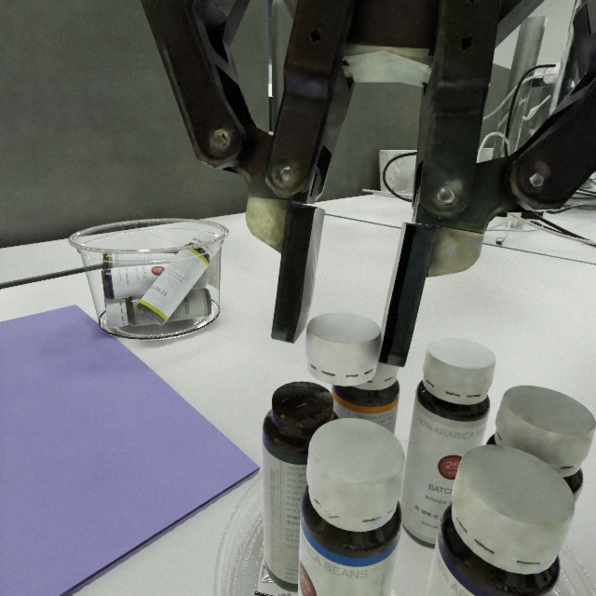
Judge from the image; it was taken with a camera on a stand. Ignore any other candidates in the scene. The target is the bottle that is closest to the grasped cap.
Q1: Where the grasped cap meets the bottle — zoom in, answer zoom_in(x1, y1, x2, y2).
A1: zoom_in(250, 260, 500, 510)
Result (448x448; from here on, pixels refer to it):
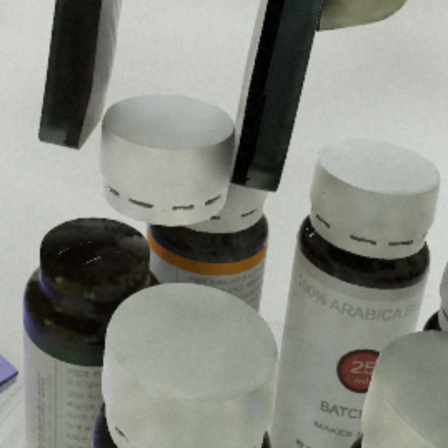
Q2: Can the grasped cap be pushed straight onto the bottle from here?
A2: Not yet. Shift the grasped cap 10.9 mm left and 5.8 mm to the near side. Then slide it straight on.
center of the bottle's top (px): [95, 247]
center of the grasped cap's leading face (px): [163, 191]
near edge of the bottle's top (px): [90, 283]
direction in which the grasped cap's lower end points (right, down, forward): [-0.02, 0.93, 0.36]
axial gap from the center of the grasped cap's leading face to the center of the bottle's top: 8.0 mm
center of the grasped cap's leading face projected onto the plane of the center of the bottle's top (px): [161, 231]
